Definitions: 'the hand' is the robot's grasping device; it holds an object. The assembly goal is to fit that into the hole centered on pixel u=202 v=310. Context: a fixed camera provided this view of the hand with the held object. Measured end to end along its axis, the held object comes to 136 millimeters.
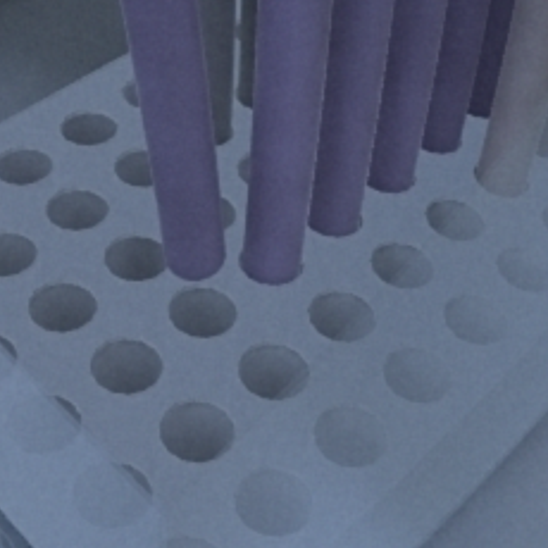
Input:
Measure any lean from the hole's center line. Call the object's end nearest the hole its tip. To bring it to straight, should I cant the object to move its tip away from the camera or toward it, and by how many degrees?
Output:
Tip away from the camera, 3°
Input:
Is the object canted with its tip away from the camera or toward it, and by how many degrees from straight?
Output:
Tip toward the camera, 3°
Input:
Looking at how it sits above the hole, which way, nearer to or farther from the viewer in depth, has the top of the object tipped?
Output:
Away from the viewer
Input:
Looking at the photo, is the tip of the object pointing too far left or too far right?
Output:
It's pointing too far right.
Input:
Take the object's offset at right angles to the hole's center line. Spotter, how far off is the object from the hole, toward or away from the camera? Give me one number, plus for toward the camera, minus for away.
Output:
-5.6 mm
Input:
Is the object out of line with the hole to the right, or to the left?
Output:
left
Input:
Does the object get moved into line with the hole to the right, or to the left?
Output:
right
